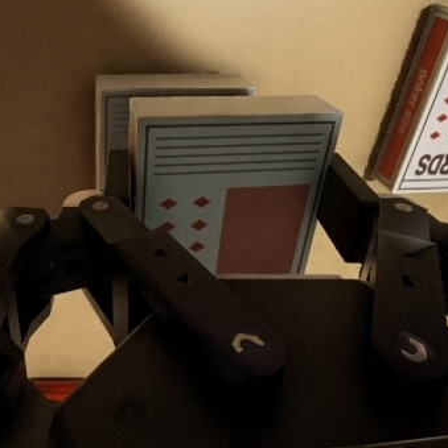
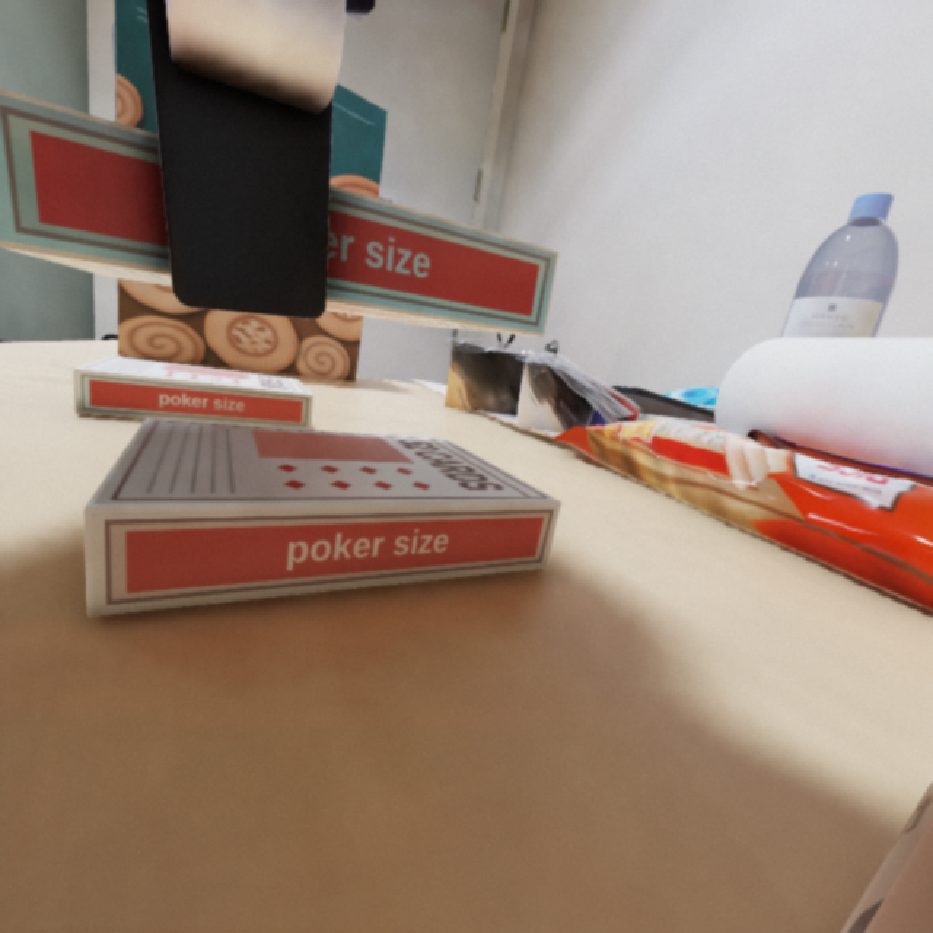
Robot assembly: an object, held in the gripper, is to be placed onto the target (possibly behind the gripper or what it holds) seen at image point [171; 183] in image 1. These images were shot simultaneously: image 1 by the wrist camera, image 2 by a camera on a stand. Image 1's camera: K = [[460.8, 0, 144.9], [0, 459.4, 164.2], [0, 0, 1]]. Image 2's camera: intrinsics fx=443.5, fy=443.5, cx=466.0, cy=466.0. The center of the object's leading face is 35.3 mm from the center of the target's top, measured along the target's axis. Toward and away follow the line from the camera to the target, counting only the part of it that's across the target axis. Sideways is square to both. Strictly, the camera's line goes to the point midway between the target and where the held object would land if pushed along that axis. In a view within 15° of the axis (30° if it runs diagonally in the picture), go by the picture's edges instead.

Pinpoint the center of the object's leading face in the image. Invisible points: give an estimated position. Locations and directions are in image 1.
(212, 209)

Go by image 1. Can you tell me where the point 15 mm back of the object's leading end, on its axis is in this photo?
(224, 232)

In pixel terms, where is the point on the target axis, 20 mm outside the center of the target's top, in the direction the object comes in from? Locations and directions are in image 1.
(181, 208)

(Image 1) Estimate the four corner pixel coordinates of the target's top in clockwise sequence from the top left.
(98, 88), (257, 86), (227, 255), (98, 265)

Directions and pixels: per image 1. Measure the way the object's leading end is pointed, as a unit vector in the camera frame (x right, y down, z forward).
[-0.15, -0.45, 0.88]

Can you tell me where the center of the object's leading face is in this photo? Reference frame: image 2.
(312, 305)

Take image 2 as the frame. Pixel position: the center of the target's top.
(345, 457)

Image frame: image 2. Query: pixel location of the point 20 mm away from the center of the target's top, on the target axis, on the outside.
(353, 378)

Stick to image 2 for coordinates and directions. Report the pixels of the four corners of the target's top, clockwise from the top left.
(143, 417), (447, 438), (565, 501), (77, 508)

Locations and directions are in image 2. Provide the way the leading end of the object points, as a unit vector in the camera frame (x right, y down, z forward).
[-0.14, 0.95, 0.27]

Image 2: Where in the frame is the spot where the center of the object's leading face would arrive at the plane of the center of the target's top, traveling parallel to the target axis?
(300, 448)

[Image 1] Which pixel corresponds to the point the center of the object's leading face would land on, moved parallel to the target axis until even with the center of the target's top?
(189, 163)

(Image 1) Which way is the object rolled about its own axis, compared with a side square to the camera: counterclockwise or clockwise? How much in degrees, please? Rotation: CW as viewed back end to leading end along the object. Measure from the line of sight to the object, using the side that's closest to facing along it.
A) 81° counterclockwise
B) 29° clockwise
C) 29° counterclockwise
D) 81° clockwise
B

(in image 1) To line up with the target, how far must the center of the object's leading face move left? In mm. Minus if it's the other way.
+10.8

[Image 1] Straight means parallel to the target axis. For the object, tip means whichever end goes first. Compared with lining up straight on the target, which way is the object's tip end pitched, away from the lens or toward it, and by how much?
Away from the lens, 3°

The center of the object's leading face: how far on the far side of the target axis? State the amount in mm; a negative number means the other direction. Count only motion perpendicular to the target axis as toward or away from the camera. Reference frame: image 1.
-5.5

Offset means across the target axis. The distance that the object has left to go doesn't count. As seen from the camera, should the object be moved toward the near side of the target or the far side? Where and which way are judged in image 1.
far

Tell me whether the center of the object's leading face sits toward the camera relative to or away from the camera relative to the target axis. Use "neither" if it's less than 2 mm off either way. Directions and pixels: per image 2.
away

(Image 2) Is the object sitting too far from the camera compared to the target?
Yes

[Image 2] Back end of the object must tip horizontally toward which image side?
Right

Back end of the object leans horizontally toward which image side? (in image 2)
Left
